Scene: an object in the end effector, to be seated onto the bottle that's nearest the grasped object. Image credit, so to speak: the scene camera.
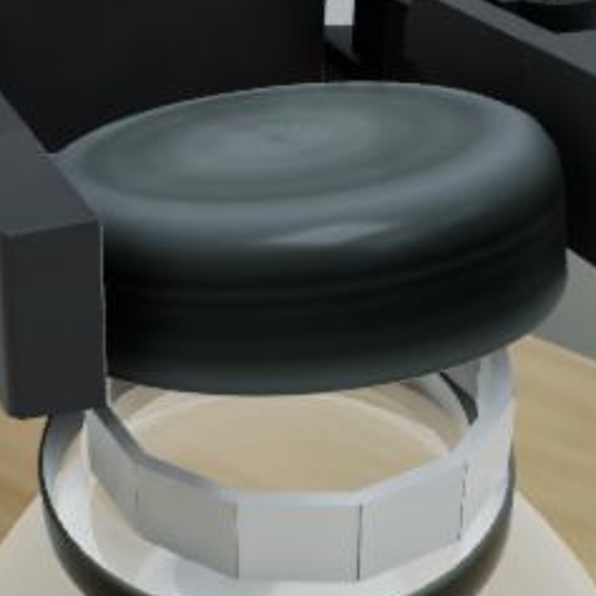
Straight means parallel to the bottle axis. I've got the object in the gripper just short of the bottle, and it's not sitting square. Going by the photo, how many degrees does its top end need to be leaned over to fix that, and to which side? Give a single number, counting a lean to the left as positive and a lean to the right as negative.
-4°
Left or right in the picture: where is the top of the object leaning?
Left
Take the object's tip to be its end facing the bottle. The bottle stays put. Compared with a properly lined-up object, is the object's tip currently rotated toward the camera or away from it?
The tip is rotated 17° toward the camera.
